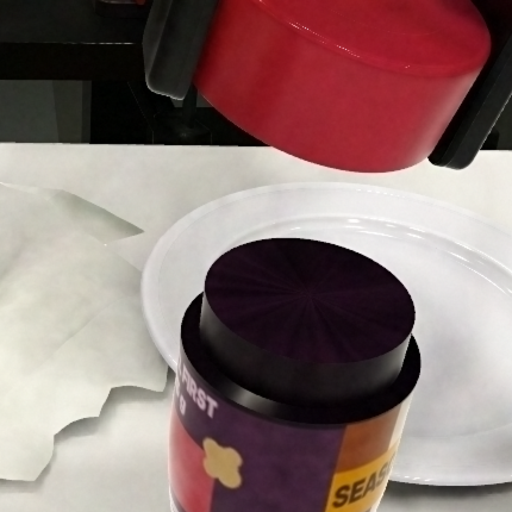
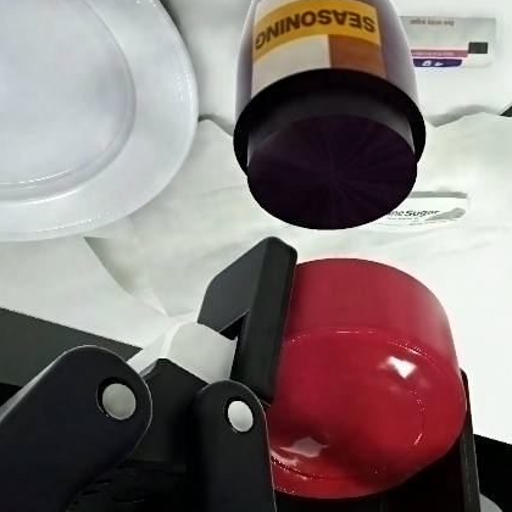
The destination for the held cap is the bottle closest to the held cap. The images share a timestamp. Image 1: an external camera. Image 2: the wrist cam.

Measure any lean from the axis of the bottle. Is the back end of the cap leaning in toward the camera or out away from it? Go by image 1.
toward

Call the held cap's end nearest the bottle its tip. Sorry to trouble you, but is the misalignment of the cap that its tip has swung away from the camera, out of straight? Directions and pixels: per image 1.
Yes

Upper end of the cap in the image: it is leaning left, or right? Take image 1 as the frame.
right

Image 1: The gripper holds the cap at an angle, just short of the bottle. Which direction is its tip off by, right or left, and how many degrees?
Left, 14 degrees

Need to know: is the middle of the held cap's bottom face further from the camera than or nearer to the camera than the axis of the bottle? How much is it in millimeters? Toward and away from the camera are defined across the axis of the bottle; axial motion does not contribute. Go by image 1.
further, 5.9 mm
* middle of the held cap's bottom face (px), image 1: (310, 82)
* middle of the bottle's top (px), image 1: (309, 294)
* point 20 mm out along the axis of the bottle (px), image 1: (327, 207)
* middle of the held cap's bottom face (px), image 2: (337, 346)
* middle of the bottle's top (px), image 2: (333, 177)
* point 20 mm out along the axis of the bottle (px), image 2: (337, 242)
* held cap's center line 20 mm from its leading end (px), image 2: (340, 423)
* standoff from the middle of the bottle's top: 41.2 mm
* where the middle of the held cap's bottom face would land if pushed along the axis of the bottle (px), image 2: (328, 201)
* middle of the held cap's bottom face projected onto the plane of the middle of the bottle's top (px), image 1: (277, 272)

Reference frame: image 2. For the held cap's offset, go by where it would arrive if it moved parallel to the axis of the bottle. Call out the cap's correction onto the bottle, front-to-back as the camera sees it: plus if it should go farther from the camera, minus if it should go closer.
-9.2 mm

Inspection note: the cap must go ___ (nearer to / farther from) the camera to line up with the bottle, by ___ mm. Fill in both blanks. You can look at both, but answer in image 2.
Nearer to, 9.2 mm
